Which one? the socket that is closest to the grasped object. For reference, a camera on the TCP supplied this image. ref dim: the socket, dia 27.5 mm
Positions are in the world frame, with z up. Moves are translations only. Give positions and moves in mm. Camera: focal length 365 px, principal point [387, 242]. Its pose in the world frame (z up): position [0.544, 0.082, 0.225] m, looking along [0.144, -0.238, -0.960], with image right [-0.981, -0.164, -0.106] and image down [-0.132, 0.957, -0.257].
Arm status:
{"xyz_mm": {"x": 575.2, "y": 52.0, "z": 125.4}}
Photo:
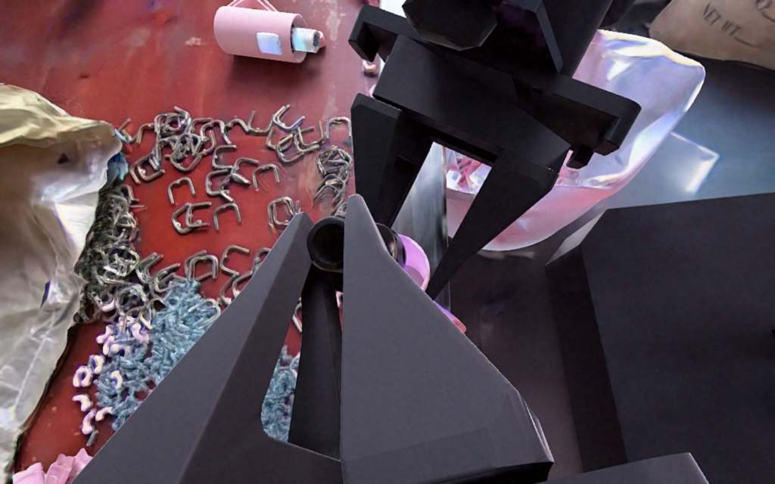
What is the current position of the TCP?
{"x": 575.2, "y": 52.0, "z": 125.4}

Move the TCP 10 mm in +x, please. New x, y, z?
{"x": 585.2, "y": 52.0, "z": 125.4}

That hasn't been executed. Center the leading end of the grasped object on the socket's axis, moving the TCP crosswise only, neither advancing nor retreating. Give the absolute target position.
{"x": 567.6, "y": 55.1, "z": 125.4}
